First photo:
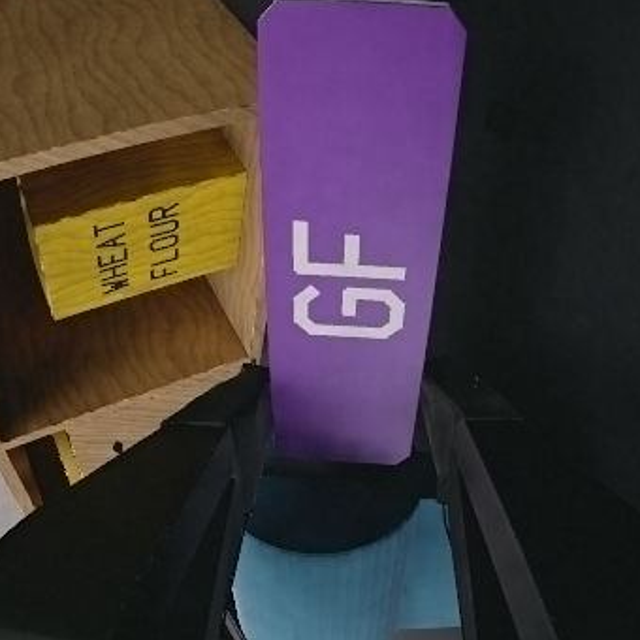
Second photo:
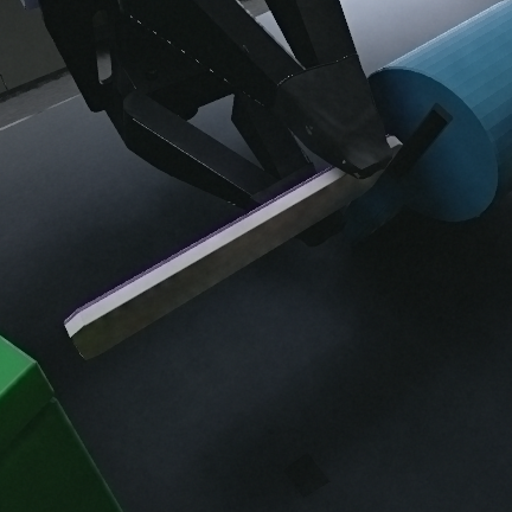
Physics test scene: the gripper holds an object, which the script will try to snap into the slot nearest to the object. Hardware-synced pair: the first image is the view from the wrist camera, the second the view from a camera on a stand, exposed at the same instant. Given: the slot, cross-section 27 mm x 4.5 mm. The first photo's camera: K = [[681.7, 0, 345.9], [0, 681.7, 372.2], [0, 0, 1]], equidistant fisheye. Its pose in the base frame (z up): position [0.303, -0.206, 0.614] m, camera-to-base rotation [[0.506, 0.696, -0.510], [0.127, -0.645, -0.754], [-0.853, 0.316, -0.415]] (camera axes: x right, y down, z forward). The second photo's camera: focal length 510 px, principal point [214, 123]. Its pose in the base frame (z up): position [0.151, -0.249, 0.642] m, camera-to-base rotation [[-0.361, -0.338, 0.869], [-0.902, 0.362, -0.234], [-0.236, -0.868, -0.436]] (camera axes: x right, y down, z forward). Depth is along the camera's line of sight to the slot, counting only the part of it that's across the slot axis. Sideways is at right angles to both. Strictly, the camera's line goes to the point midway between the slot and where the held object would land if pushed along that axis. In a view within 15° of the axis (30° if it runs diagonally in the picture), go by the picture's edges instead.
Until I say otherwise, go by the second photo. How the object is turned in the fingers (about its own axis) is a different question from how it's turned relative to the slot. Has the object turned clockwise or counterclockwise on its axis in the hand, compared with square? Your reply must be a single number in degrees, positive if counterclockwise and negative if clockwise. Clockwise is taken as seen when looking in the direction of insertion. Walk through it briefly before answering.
Across its leading end, its midline runs from [378, 156] to [387, 167]
Square in the fingers, that would run from [377, 156] to [387, 167]
So it's rolled about 1° clockwise
Answer: -1

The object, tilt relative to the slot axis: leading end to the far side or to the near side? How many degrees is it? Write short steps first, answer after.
If it were straight, the object would be seen about 53° from end-on
It's seen about 54° from end-on
Its tail end leans 54 - 53 = 1° to the far side, so its leading end points to the near side
Answer: near side, 1°

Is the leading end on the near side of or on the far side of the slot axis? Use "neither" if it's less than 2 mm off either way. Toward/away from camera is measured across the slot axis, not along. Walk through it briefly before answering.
The second photo: leading end at [382, 161], slot at [415, 147]
The first photo: leading end at [342, 455], slot at [318, 469]
Let g be the gap along the axis, d the offset away from the second photo's camera, and s the offset downward in the second photo
s ≈ -1.5 mm
In the second photo it looks 8.7 mm out along the axis: 0.76 g + 0.65 d = 8.7
In the first photo it looks 4.6 mm across the axis (right is positive): 0.96 d + 0.29 s = 4.6
Solving: g = 7.0 mm, d = 5.2 mm
Answer: far side

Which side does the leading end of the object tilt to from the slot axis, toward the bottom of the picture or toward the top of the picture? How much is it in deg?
down, 3°

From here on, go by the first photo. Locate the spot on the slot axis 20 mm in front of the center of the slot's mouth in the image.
[318, 395]

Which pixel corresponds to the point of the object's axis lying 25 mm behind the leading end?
[346, 359]

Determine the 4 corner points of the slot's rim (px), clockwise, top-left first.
[254, 457], [384, 464], [384, 480], [251, 473]

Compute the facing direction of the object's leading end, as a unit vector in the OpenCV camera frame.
[-0.04, 0.74, 0.67]

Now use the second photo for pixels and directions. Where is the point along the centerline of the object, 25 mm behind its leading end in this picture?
[307, 206]

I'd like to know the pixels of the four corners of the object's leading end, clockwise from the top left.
[395, 131], [405, 142], [371, 188], [363, 178]

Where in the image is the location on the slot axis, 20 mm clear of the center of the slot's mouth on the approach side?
[360, 184]

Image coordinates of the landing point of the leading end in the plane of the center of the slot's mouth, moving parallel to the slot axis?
[400, 149]

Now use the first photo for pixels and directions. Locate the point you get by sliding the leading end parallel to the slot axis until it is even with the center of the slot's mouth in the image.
[341, 479]

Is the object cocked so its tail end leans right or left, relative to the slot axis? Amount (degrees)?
right, 1°

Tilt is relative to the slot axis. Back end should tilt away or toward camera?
away

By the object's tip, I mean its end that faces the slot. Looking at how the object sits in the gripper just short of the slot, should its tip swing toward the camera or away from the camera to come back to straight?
Its tip should swing 3° toward the camera.
